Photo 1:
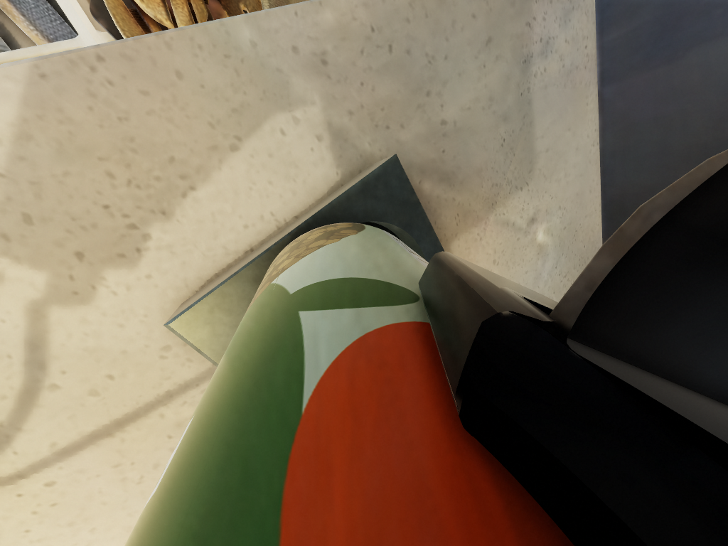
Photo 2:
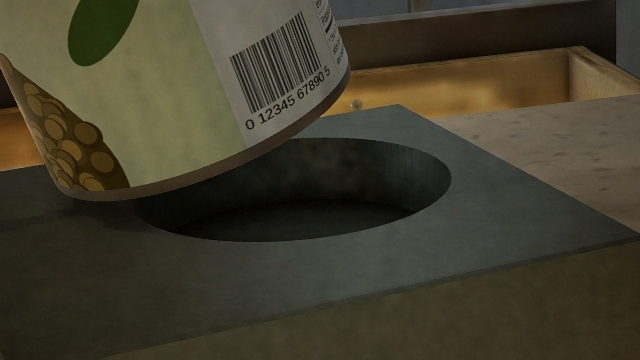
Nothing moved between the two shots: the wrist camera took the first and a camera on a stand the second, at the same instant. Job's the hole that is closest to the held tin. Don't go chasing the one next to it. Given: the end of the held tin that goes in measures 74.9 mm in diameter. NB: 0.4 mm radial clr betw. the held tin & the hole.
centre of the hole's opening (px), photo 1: [373, 291]
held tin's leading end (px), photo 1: [347, 303]
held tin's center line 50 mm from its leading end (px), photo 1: [367, 389]
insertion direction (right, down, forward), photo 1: [-0.40, -0.20, 0.89]
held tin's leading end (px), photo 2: [202, 120]
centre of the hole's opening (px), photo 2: [290, 184]
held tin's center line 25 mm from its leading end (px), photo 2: [162, 25]
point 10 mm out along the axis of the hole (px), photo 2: [287, 143]
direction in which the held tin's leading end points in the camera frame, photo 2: [0.33, 0.86, 0.39]
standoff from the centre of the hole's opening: 15 mm
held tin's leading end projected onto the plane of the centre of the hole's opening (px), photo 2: [208, 181]
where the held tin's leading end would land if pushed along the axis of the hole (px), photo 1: [337, 294]
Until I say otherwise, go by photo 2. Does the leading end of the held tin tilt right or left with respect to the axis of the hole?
right
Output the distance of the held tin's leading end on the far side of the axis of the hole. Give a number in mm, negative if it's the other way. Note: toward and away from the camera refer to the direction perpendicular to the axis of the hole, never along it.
7
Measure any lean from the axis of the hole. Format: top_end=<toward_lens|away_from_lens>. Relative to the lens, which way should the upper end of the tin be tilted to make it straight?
top_end=away_from_lens
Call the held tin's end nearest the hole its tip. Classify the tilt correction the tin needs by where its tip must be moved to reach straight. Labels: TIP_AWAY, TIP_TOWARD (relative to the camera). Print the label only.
TIP_TOWARD
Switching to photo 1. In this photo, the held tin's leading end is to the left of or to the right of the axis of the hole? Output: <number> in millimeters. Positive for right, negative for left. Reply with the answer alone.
-21
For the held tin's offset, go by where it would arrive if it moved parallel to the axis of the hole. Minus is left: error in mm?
-21 mm
